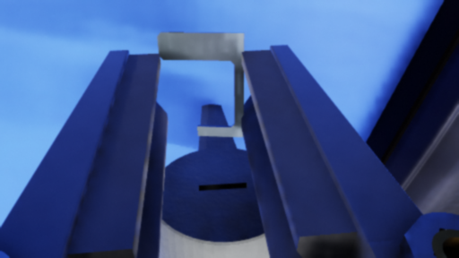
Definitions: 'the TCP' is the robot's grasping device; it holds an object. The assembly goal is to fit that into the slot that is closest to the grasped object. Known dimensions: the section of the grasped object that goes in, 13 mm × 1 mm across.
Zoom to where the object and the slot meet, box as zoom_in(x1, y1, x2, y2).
zoom_in(80, 0, 330, 250)
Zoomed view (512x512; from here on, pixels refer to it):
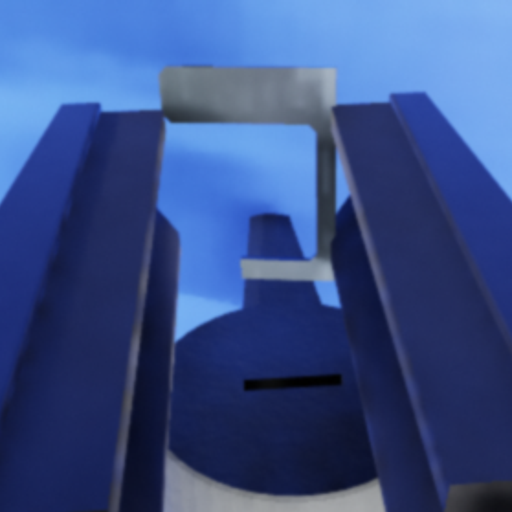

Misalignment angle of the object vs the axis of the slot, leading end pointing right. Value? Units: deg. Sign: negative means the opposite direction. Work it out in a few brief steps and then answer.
Leading end at (288, 278)
20 mm back along its center line: (285, 138)
If it were straight, that would be at (288, 142)
The difference has a component of 3.8 px left
At about 7.93 px/mm, that's 3.8 / 7.93 = 0.5 mm
Its rear end leans asin(0.5 / 20) = 1° that way, so its leading end points right
Answer: 1

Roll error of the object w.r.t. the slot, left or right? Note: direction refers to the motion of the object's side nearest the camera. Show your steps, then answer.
Across its leading end, its midline runs from (242, 276) to (334, 279)
Matched to the slot, that would run from (241, 281) to (334, 275)
So it's rolled about 11° left
Answer: left

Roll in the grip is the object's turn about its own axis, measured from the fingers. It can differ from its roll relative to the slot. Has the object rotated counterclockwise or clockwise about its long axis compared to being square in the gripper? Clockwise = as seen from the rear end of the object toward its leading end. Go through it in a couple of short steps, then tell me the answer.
Across its leading end, its midline runs from (242, 276) to (334, 279)
Square in the fingers, that would run from (241, 280) to (334, 275)
So it's rolled about 11° clockwise
Answer: clockwise

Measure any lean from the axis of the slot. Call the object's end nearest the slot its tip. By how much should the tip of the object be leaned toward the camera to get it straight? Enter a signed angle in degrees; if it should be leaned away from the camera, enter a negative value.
-4°

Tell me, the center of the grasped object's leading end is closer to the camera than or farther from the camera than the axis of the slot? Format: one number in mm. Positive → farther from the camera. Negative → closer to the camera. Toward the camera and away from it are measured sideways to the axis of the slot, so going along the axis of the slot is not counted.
4.8

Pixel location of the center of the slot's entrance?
(293, 382)

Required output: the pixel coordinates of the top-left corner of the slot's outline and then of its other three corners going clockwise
(243, 379), (341, 374), (344, 384), (244, 390)

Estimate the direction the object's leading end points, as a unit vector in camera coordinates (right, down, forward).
[0.01, 0.89, 0.45]
